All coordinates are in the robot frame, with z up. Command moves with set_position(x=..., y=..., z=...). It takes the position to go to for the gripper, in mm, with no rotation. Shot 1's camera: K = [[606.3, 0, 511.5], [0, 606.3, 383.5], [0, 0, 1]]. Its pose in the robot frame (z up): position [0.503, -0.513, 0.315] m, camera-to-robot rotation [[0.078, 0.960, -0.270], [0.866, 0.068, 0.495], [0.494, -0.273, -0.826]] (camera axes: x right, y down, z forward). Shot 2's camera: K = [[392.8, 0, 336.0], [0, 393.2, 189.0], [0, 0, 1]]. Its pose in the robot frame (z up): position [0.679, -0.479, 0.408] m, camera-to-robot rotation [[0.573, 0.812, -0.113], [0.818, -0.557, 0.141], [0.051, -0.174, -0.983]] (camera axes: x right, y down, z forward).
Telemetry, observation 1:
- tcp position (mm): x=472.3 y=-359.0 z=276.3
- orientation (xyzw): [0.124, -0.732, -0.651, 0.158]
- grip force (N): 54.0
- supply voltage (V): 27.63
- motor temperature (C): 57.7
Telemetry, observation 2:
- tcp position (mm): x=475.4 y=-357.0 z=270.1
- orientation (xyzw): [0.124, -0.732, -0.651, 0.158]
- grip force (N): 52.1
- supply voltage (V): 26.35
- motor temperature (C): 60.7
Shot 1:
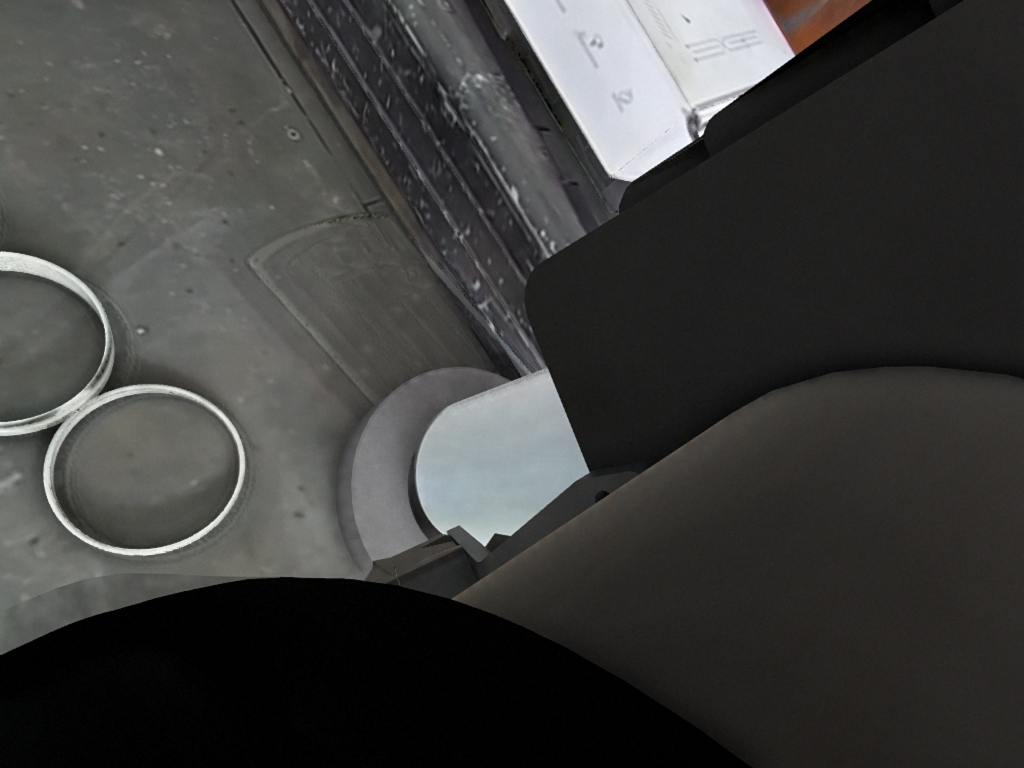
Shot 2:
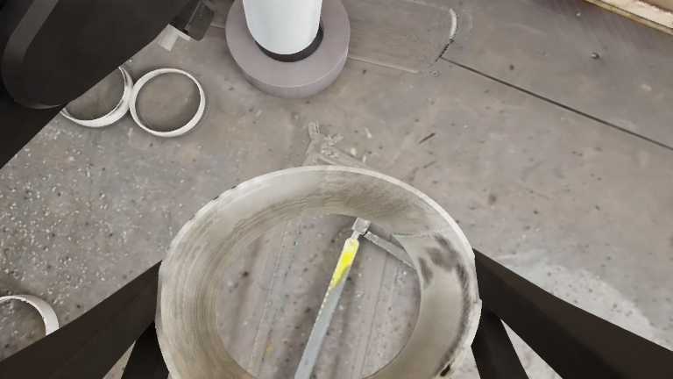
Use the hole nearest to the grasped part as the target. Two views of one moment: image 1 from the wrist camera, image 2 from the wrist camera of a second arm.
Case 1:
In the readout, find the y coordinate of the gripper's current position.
-357.0
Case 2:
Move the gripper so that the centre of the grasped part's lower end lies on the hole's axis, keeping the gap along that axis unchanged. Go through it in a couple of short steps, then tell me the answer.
Now at x=475.4 y=-357.0 z=270.1
Move by x=6.5 y=1.2 z=0.0
x: 475.4 + 6.5 = 481.9
y: -357.0 + 1.2 = -355.8
z: 270.1 + 0.0 = 270.1
Answer: set_position(x=481.9, y=-355.8, z=270.1)
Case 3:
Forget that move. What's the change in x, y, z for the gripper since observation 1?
x=3.1 y=2.0 z=-6.2
